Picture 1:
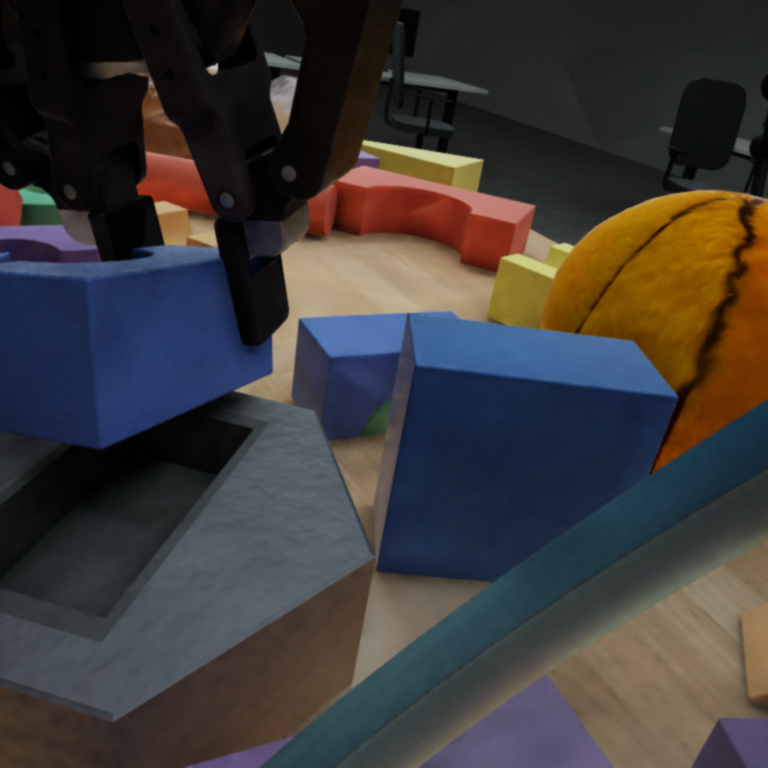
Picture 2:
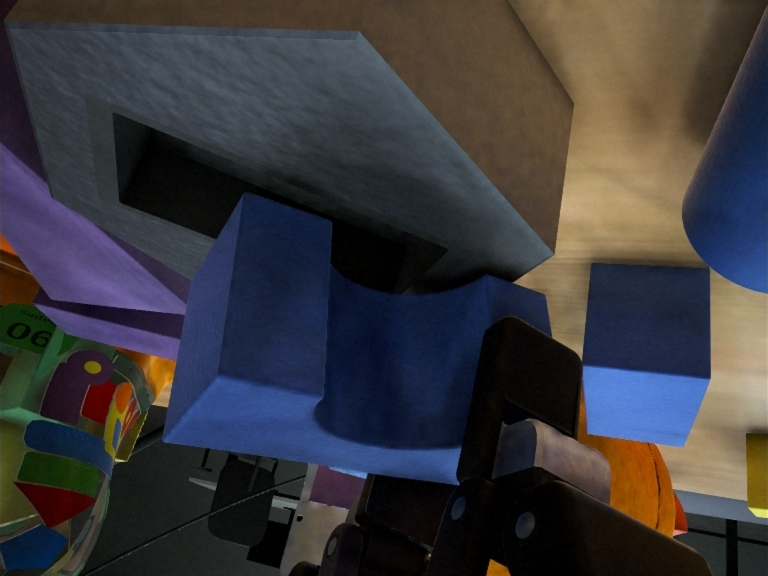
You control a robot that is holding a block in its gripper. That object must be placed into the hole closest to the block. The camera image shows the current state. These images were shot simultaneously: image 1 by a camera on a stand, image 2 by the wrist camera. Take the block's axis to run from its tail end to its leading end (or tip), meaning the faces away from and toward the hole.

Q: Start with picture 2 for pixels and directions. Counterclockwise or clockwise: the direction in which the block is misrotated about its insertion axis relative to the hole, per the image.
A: clockwise
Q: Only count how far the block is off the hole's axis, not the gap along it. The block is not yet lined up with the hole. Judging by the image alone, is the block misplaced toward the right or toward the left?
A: Toward the right
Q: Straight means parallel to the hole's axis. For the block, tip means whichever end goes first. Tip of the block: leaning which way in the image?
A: Left
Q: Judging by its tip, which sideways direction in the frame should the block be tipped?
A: Right
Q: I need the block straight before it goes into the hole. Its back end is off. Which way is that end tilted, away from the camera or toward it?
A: Toward the camera.
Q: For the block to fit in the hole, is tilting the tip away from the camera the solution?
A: No
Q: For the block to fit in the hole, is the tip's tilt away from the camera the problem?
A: Yes
